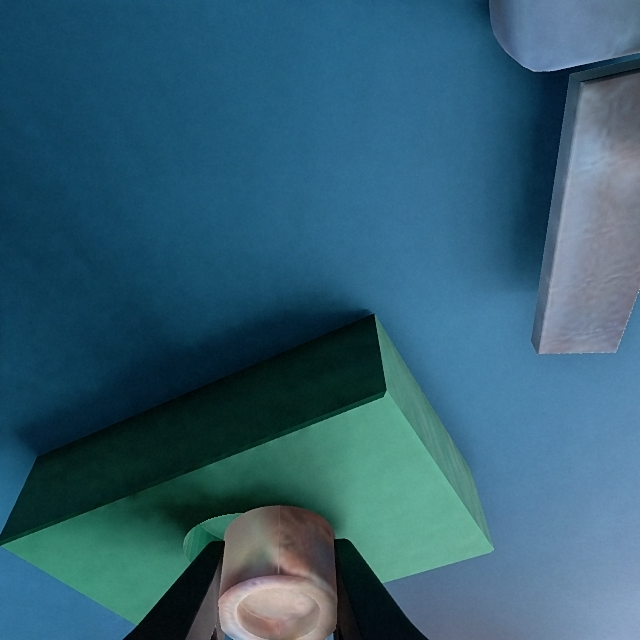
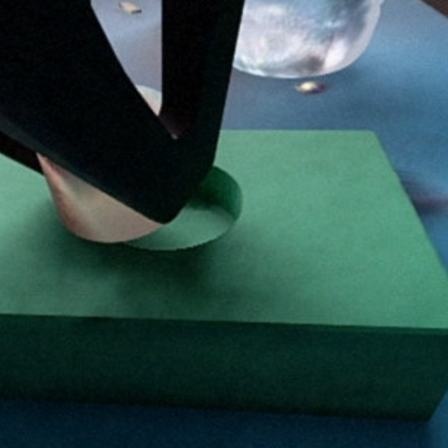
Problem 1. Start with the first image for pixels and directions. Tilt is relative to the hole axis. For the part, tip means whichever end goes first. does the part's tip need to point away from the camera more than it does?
no
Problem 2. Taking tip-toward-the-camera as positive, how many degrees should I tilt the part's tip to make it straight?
5.2 degrees
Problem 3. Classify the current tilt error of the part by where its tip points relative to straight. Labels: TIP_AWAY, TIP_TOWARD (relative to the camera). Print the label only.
TIP_AWAY
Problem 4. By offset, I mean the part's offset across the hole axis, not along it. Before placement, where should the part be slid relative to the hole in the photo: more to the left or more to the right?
It should be slid more to the left.
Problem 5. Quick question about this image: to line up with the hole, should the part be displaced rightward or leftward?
It should be displaced leftward.
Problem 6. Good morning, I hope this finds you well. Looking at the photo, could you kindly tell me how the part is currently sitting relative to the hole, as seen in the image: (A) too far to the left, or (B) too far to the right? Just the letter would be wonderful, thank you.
B
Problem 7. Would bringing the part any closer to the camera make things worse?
Yes
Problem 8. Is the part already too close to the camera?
Yes
